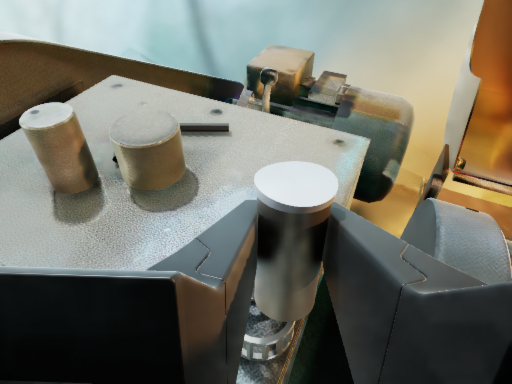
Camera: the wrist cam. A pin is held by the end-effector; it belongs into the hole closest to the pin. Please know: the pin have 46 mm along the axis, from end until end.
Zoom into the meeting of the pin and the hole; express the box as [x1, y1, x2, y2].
[150, 144, 390, 384]
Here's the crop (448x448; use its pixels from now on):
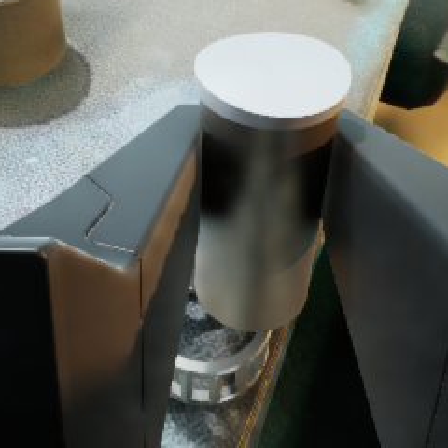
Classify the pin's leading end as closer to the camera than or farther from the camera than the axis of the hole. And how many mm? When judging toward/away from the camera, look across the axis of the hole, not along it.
3 mm farther
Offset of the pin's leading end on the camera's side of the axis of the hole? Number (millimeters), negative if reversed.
-3
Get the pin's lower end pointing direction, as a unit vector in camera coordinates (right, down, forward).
[-0.02, 0.83, 0.56]
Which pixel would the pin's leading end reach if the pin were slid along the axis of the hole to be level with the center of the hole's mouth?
(249, 295)
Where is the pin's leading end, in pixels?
(250, 285)
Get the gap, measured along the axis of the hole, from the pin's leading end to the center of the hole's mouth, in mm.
3
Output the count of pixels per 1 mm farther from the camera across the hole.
5.2
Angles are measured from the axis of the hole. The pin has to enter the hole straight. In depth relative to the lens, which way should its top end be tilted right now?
Toward the lens
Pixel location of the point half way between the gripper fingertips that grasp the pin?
(251, 136)
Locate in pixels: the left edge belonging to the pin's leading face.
(195, 280)
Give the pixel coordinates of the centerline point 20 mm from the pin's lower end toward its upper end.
(258, 203)
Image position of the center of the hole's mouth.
(205, 305)
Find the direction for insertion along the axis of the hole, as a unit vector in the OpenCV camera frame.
[-0.02, 0.73, 0.69]
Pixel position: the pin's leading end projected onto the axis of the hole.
(205, 296)
